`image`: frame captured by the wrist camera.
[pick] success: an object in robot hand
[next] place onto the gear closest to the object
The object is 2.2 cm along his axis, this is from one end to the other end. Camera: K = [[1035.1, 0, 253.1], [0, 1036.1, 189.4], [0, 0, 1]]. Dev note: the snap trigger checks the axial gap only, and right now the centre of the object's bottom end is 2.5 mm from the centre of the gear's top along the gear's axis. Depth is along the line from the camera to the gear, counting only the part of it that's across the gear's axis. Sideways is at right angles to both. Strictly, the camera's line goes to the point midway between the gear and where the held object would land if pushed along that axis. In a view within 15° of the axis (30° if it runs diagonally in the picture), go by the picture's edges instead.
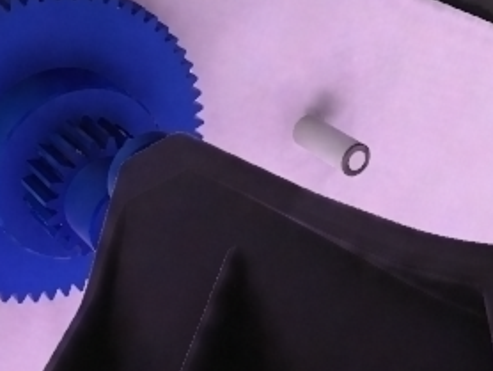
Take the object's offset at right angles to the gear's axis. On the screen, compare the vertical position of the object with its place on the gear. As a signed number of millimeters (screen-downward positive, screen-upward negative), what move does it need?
+7.4 mm
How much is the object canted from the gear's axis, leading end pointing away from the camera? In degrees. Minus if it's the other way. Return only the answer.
4
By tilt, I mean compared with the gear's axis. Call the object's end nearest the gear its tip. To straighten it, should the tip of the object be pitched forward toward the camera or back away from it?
The tip should be pitched forward toward the camera.
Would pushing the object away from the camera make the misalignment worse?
No
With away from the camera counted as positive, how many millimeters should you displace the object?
6.0 mm
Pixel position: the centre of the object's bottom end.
(149, 174)
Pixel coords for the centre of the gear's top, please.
(134, 223)
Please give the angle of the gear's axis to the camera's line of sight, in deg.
38°
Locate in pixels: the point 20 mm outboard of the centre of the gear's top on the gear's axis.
(196, 279)
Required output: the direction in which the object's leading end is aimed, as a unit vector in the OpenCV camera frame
[-0.51, -0.35, 0.78]
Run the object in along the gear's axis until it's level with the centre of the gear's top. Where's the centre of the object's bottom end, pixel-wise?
(141, 168)
